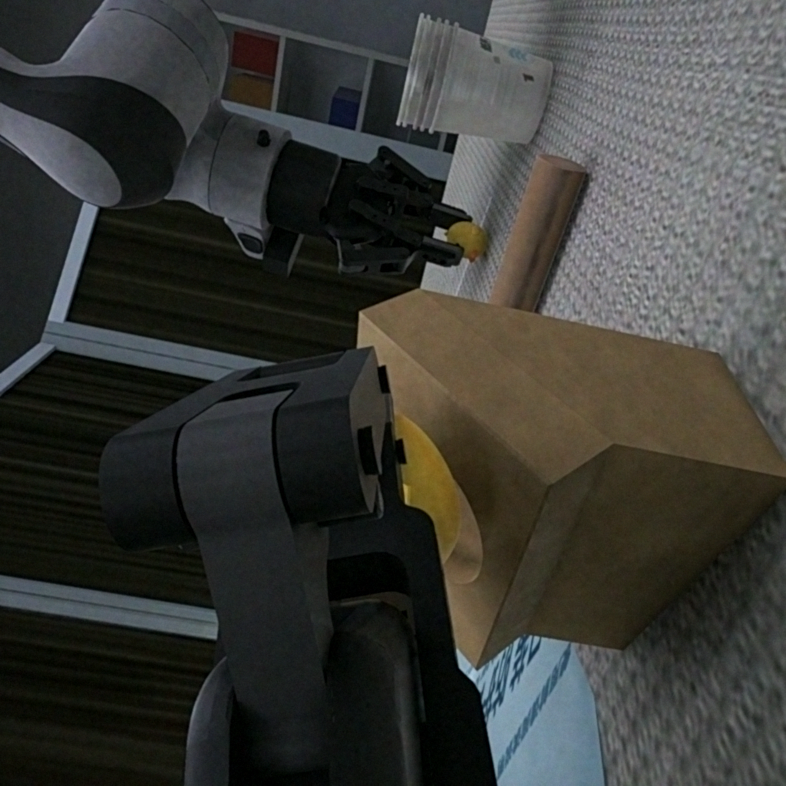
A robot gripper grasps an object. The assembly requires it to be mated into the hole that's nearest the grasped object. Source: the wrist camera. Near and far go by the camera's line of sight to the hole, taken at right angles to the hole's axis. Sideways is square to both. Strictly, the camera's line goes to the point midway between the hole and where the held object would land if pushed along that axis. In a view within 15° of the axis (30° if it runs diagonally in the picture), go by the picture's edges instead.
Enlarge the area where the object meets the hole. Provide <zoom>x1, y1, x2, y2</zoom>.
<zoom>240, 220, 690, 670</zoom>
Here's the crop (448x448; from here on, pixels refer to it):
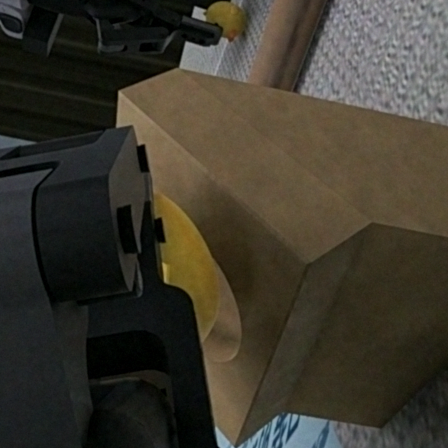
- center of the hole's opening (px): (184, 288)
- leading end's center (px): (176, 252)
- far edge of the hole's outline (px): (154, 304)
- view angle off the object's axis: 63°
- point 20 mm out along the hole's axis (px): (129, 321)
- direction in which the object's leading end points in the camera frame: [0.79, -0.38, 0.48]
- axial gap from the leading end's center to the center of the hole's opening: 8.3 mm
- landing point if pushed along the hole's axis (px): (199, 239)
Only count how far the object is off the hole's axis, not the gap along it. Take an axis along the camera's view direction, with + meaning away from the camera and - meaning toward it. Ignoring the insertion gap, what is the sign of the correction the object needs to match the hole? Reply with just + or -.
+
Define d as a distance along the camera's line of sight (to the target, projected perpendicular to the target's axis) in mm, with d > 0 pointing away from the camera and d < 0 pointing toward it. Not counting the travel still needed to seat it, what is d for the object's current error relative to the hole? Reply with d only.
-22.7
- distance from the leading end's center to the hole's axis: 24.7 mm
